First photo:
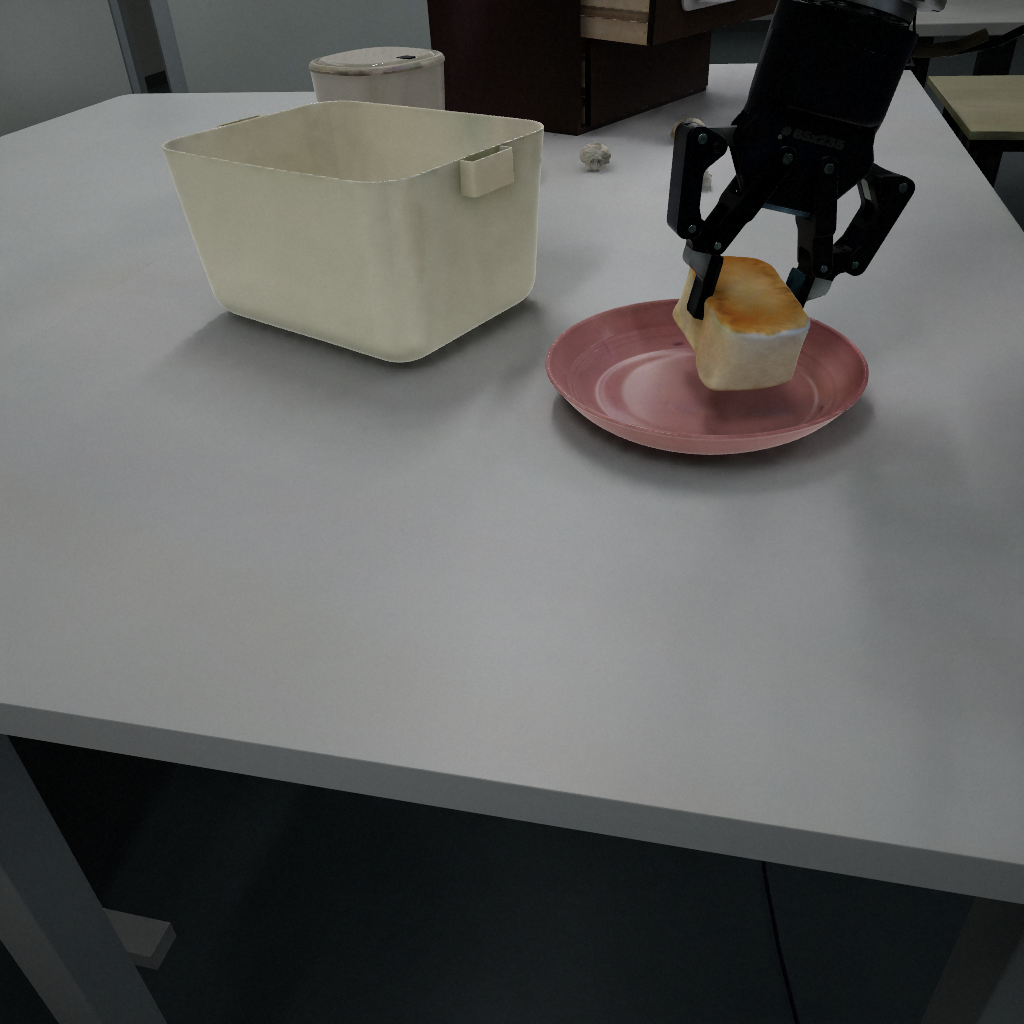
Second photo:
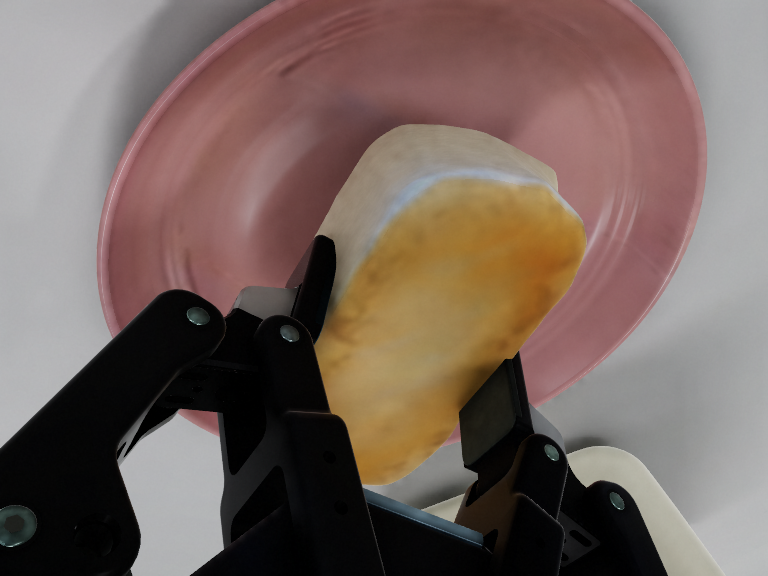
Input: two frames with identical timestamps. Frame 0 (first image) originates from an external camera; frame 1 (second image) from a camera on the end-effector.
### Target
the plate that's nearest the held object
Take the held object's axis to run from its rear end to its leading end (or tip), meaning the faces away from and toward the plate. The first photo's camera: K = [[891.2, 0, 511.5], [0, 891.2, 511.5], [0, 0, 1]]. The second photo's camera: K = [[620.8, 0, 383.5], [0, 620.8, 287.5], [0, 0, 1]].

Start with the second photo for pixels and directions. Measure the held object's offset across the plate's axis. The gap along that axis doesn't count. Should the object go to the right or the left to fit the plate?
It should go to the right.

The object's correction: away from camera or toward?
Away from the camera.

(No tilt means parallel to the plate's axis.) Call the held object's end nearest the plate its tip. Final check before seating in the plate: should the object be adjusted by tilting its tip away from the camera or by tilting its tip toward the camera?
It should be adjusted by tilting its tip 6° toward the camera.

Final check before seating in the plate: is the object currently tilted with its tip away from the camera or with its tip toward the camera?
It is tilted with its tip 6° away from the camera.
